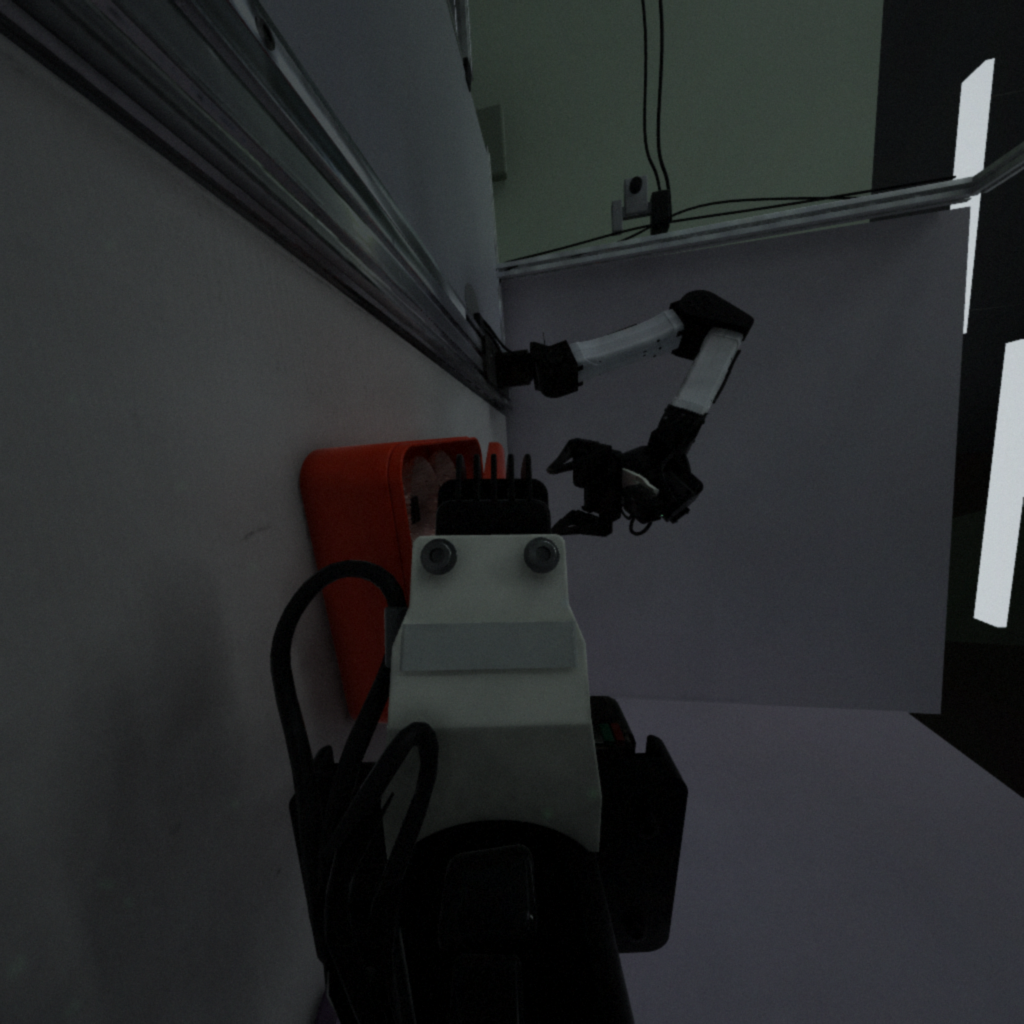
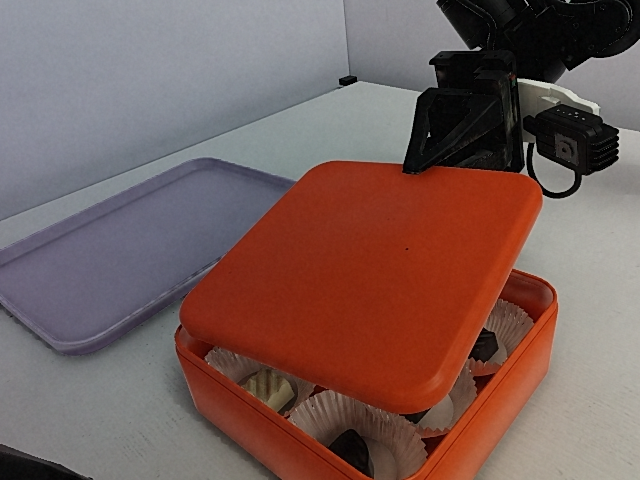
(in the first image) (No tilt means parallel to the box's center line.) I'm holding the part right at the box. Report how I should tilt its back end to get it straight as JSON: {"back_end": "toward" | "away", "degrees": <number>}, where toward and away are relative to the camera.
{"back_end": "toward", "degrees": 11}

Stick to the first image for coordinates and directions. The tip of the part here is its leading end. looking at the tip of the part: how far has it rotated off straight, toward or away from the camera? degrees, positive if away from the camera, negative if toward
-11°

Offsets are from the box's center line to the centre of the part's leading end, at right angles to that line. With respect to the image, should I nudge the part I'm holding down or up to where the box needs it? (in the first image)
up

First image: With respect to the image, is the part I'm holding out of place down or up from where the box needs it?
down

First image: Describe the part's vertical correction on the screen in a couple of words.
Move it up

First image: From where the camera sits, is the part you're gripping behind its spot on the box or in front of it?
In front

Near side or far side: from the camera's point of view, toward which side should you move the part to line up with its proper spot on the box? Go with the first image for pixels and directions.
Far side
